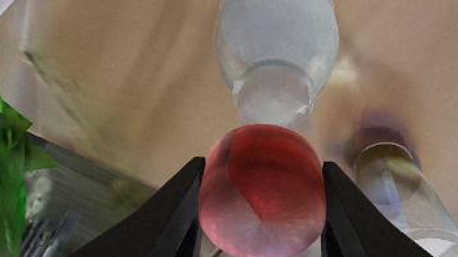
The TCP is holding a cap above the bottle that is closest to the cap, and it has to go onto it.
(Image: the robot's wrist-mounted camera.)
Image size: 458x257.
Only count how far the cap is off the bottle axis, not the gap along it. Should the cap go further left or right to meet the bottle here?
right
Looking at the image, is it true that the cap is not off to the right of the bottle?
Yes
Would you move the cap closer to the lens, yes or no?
No
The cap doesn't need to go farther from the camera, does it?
Yes, it does.
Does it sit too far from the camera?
No.
